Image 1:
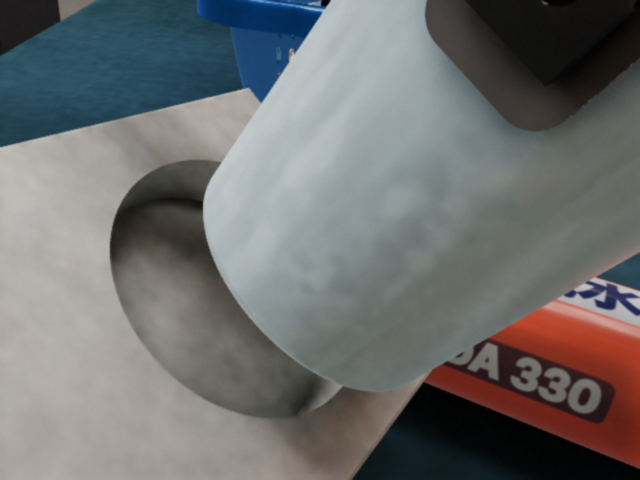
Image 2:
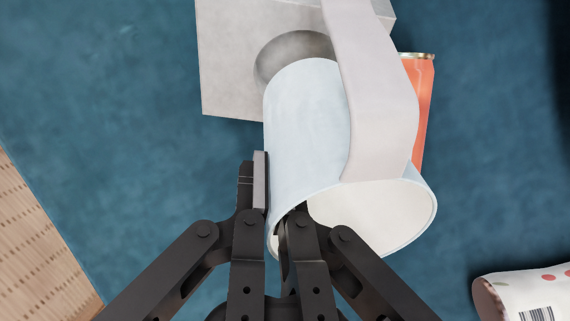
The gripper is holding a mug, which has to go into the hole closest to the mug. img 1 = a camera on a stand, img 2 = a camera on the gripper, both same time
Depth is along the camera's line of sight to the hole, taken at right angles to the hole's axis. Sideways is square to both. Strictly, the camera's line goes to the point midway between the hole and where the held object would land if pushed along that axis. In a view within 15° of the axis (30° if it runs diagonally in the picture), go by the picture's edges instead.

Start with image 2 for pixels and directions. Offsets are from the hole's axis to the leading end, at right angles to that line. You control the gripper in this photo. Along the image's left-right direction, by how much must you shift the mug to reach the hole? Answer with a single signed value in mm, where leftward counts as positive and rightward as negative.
+4 mm
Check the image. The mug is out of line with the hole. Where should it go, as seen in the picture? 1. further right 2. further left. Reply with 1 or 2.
2
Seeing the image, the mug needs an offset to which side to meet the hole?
The left
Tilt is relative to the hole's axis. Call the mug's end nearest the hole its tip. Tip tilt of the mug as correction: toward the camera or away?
As correction, the tip should be tilted 2° toward the camera.
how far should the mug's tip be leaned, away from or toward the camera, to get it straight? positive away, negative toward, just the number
-2°
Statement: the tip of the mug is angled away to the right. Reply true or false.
false
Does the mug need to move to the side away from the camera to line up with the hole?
No
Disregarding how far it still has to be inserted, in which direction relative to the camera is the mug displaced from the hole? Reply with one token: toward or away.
away
